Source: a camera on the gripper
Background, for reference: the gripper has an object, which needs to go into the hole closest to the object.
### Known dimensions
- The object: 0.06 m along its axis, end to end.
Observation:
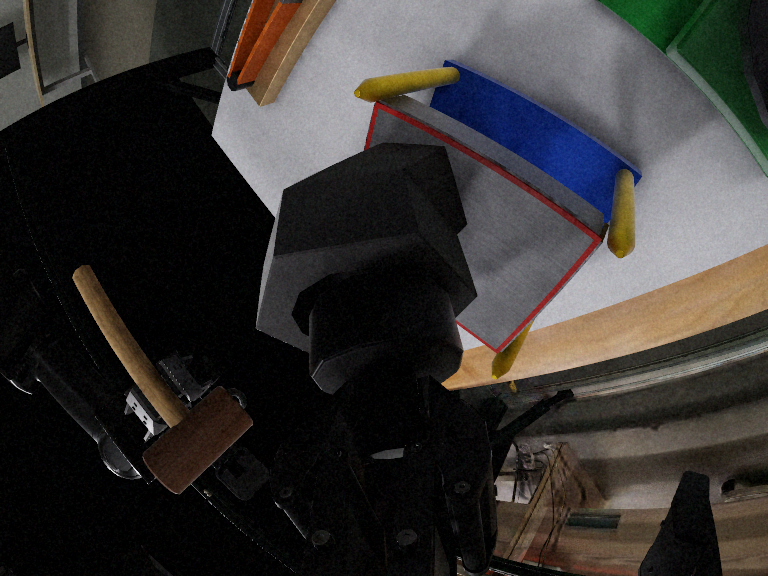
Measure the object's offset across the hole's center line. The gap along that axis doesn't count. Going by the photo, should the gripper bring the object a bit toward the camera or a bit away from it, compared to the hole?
A bit away from the camera, 4 mm.
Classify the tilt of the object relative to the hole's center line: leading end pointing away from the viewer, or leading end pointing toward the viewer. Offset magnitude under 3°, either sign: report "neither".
neither
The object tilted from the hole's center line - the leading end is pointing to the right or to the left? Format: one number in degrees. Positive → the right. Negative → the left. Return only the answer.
-1
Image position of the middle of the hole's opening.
(364, 314)
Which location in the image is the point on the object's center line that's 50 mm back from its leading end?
(395, 426)
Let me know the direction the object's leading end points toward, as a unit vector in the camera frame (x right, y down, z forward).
[-0.12, -0.79, 0.60]
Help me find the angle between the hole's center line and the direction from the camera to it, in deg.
57°
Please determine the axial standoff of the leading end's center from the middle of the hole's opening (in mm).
2 mm
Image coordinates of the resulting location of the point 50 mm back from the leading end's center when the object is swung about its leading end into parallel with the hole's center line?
(394, 427)
